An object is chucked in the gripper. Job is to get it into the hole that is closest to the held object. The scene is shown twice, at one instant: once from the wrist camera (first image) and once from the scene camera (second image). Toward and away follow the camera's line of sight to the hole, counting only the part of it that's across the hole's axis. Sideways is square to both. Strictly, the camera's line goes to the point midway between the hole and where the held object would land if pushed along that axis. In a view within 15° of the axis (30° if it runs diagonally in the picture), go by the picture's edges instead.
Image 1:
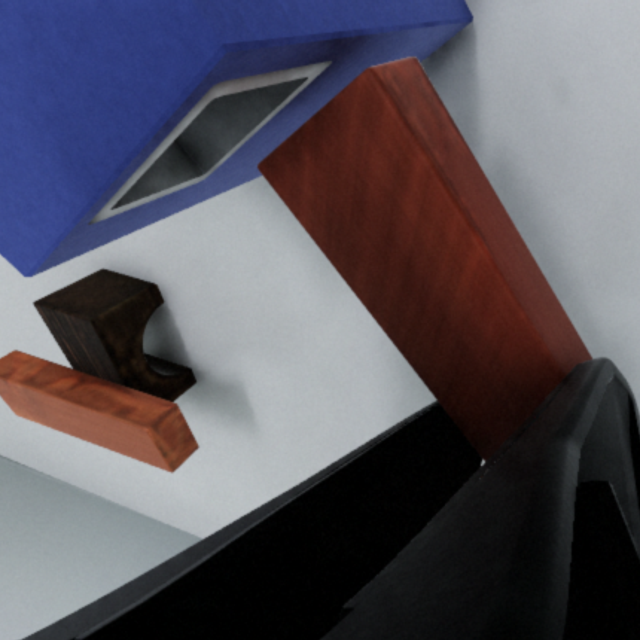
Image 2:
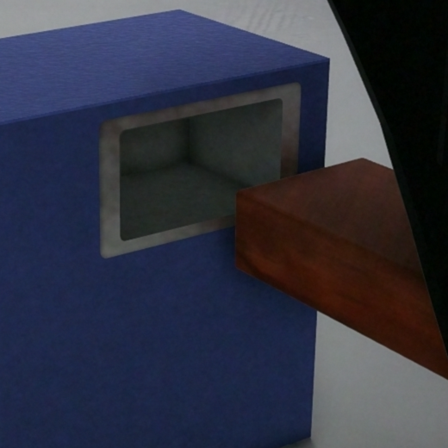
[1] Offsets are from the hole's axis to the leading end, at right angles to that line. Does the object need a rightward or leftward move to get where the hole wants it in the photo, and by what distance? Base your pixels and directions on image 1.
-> Leftward, 19 mm
